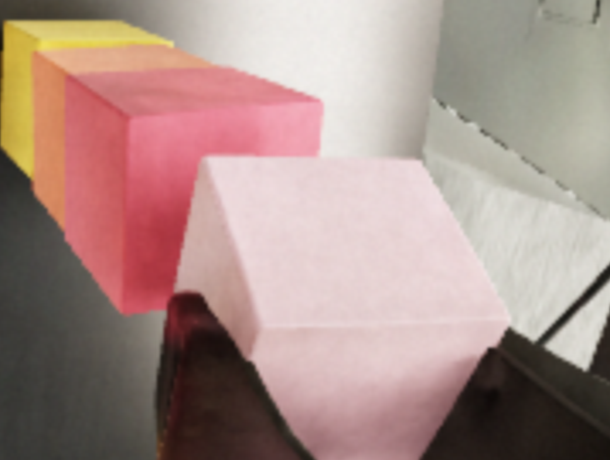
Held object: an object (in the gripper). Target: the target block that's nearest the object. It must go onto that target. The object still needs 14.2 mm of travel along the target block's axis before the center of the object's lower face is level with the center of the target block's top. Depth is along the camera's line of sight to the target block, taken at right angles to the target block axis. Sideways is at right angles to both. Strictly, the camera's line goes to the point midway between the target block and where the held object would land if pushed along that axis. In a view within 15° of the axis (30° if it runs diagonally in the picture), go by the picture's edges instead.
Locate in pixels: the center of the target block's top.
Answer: (226, 209)
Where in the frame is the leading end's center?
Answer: (289, 246)
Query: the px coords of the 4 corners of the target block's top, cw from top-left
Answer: (127, 110), (327, 99), (305, 291), (119, 319)
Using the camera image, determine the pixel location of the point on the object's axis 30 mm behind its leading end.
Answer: (345, 397)
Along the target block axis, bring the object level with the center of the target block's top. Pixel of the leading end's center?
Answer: (246, 215)
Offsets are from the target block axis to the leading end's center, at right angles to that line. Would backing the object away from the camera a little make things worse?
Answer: Yes
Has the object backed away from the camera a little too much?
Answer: Yes
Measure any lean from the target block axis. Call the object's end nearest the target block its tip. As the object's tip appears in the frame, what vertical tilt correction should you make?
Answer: Tip tilted down
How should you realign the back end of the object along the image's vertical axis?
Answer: Tilt it up
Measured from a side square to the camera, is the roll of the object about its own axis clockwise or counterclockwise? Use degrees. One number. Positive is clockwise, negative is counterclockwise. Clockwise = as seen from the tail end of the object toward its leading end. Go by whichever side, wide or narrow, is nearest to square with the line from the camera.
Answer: 30
